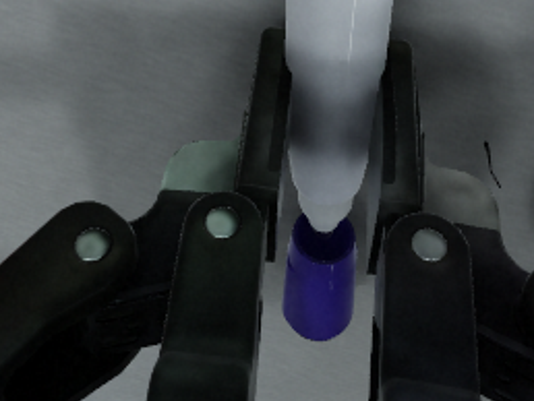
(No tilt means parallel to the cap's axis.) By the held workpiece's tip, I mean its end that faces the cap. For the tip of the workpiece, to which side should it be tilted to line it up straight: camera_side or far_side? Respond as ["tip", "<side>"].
["tip", "camera_side"]

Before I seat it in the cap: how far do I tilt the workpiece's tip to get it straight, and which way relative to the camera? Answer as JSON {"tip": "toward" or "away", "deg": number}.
{"tip": "toward", "deg": 2}
